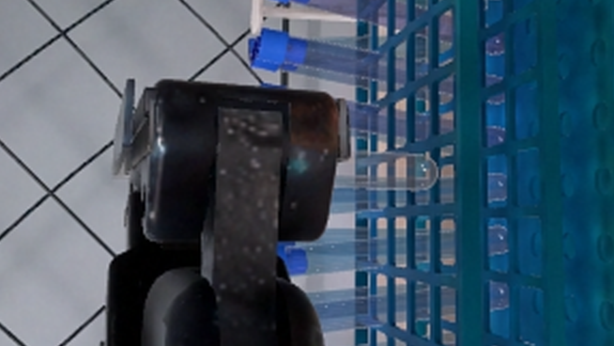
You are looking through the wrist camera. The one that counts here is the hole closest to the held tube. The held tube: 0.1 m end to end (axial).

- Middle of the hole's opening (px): [444, 173]
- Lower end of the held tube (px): [436, 173]
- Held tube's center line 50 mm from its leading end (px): [286, 166]
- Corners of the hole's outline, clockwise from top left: [432, 147], [455, 141], [456, 202], [433, 204]
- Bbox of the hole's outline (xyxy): [432, 141, 456, 204]
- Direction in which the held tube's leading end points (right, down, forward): [0.94, 0.06, 0.33]
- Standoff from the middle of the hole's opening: 0.002 m
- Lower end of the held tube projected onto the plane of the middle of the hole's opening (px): [440, 173]
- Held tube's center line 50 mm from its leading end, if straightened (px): [284, 168]
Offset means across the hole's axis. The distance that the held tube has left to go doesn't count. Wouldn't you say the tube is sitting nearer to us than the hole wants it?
No
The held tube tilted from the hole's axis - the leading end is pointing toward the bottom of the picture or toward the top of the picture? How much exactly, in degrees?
Down, 0.7°
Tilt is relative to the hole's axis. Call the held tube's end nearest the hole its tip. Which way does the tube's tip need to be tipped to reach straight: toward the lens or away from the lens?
Toward the lens, by 3.2°.
